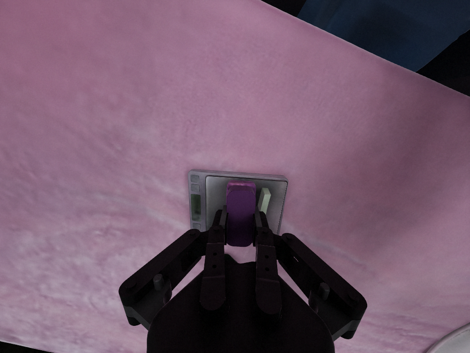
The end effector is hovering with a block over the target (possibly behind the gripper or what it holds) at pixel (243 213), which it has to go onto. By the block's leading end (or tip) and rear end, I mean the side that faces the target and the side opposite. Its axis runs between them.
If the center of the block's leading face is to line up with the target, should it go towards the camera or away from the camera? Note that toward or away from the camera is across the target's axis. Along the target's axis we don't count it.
Away
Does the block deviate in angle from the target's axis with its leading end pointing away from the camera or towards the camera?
Away
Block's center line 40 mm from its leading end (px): [240, 219]
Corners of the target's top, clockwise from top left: [204, 175], [288, 180], [276, 244], [205, 241]
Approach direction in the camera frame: [0.01, -0.34, 0.94]
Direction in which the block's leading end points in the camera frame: [0.03, -0.18, 0.98]
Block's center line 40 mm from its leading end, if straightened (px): [241, 225]
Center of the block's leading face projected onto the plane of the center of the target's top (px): [240, 202]
